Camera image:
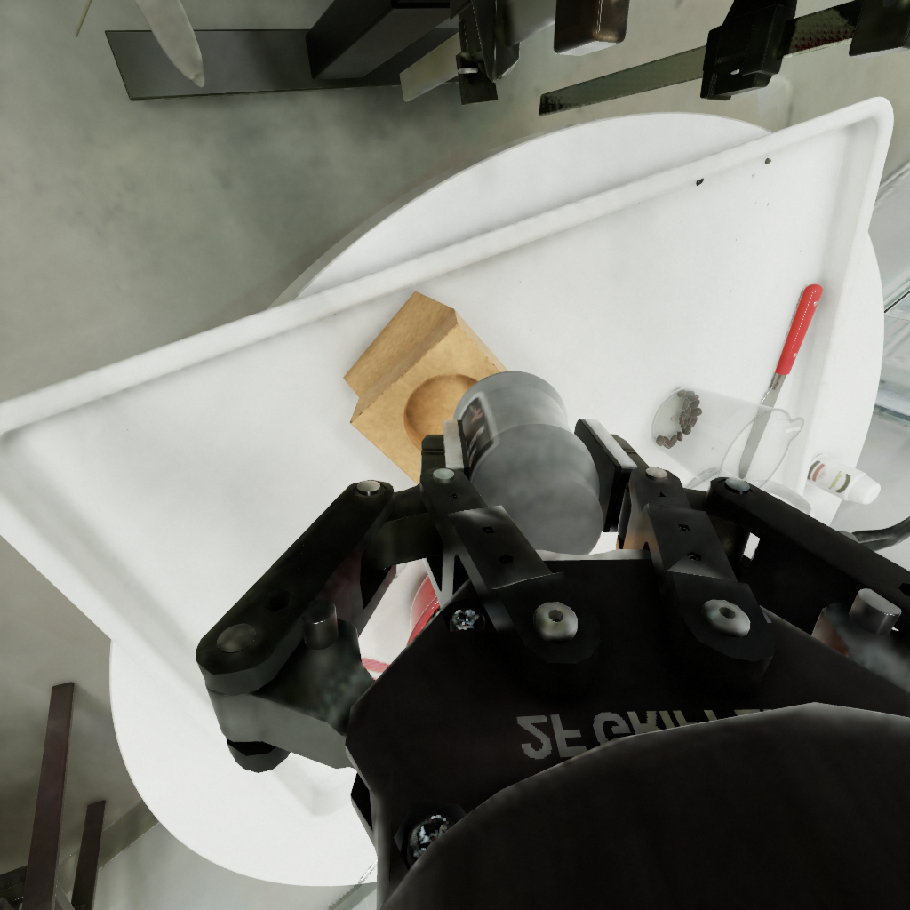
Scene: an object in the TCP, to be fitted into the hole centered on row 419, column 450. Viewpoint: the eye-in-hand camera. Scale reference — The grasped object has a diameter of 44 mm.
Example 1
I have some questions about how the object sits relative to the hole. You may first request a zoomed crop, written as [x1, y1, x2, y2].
[340, 220, 730, 610]
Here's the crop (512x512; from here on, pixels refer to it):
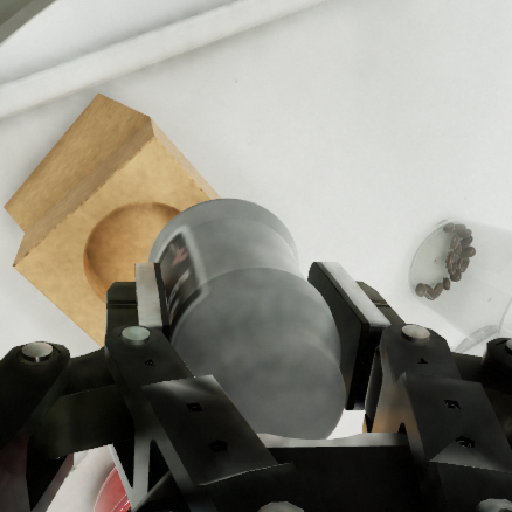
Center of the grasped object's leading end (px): (221, 270)
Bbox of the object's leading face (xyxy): [146, 197, 296, 337]
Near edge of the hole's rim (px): (131, 203)
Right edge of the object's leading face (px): (296, 254)
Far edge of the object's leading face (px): (233, 335)
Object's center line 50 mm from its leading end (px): (256, 359)
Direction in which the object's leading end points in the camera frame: [-0.06, -0.44, 0.89]
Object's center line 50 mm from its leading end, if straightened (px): (254, 360)
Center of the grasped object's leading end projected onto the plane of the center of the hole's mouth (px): (200, 212)

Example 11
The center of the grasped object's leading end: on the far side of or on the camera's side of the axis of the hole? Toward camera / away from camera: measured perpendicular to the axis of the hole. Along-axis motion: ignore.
Camera's side

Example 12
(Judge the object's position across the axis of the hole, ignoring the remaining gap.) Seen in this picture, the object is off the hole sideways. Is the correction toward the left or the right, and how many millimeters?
Toward the left, 24 mm
